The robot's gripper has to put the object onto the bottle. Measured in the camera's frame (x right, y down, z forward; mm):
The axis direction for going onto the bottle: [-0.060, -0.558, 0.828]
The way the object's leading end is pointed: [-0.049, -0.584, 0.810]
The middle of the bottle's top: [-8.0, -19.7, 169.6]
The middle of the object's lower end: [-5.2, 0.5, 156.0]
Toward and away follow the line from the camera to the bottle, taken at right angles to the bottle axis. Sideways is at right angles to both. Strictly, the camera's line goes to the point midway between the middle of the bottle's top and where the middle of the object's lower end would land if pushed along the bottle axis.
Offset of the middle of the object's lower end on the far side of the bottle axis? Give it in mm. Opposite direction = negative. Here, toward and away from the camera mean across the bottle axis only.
9.1

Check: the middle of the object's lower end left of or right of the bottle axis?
right

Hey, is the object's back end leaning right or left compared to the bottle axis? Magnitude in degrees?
left, 1°

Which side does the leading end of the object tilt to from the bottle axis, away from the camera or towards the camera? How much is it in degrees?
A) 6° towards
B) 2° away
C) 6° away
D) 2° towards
D
